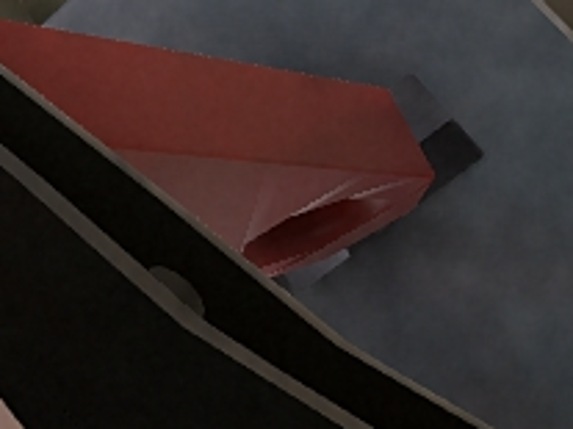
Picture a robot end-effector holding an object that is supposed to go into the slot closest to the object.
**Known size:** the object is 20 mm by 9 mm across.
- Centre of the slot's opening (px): (353, 184)
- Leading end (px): (347, 191)
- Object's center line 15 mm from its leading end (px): (250, 184)
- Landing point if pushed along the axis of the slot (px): (353, 192)

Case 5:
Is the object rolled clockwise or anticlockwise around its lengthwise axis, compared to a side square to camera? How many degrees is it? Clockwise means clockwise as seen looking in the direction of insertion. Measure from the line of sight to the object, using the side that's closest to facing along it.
Anticlockwise, 33°

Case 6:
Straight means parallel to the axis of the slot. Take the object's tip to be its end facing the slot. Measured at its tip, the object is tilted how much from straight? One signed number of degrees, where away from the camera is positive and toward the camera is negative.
-14°

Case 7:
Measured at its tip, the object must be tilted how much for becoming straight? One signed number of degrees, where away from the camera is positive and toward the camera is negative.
+14°

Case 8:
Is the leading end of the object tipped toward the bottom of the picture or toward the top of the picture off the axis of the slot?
Up

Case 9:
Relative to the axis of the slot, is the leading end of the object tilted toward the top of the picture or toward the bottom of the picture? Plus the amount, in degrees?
Up, 2°

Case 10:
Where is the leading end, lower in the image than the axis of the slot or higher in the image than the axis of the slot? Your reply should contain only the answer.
Lower

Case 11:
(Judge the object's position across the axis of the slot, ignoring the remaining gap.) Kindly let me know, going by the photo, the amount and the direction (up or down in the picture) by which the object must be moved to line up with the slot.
Up, 0.7 mm

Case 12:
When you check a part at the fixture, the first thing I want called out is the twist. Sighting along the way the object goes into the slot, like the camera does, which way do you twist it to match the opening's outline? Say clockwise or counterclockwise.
counterclockwise

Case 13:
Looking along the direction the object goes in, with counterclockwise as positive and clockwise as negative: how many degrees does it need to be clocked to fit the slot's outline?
10°
